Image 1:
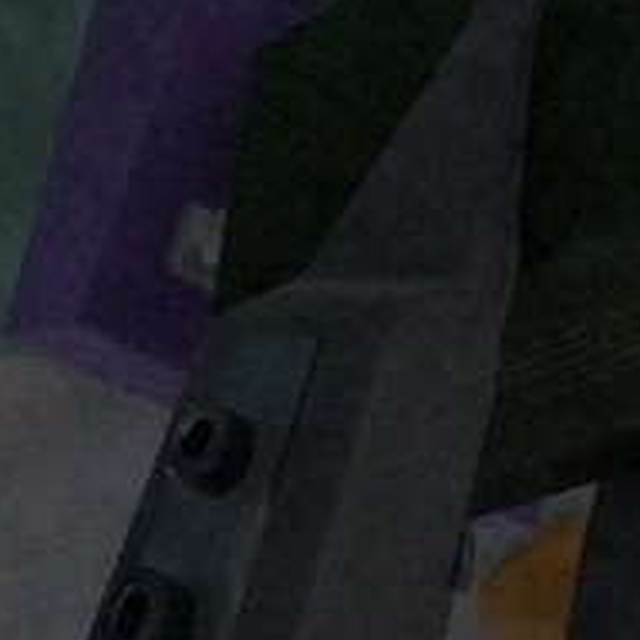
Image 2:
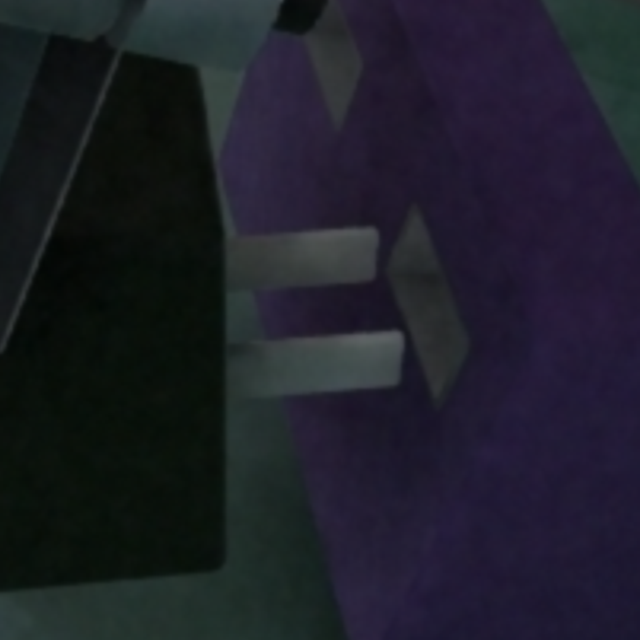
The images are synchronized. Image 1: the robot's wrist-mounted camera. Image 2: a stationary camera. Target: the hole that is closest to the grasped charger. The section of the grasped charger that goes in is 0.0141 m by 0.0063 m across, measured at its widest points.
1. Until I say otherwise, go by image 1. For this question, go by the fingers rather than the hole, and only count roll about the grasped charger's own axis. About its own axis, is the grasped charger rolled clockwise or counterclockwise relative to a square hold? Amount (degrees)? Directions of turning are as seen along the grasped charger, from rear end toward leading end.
Counterclockwise, 0.7°
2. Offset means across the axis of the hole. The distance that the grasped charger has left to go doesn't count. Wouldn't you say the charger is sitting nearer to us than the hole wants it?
Yes
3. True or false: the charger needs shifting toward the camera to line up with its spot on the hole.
False
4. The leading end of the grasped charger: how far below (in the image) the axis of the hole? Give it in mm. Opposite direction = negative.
+0.3
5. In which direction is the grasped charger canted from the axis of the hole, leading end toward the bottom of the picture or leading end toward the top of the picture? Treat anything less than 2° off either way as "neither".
Down
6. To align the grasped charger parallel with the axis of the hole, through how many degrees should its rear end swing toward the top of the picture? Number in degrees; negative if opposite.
-8.9
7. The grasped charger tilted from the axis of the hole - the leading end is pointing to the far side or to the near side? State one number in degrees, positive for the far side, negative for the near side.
-11.6
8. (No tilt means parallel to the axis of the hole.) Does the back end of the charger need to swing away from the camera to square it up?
No
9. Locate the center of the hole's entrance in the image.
(236, 263)
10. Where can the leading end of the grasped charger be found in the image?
(247, 263)
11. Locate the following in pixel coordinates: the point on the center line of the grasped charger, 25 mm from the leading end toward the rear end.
(414, 185)
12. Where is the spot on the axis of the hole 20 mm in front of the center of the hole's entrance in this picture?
(346, 237)
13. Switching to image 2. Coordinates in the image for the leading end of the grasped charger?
(388, 304)
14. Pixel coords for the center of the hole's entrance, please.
(425, 304)
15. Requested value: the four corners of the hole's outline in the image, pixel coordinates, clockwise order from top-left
(416, 210), (465, 339), (435, 402), (389, 273)
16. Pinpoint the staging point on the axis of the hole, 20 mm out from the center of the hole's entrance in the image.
(210, 297)
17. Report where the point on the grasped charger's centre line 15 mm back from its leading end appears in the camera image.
(217, 318)
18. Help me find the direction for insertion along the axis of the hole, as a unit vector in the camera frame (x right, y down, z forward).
[0.95, 0.04, 0.32]
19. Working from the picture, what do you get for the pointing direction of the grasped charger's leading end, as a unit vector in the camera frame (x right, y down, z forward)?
[0.99, -0.08, 0.09]
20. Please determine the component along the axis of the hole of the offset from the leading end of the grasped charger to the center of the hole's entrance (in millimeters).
4.3 mm
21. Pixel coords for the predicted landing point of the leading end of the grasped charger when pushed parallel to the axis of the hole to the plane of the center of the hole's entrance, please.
(433, 305)
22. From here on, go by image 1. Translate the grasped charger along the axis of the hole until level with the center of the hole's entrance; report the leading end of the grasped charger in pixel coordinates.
(225, 268)
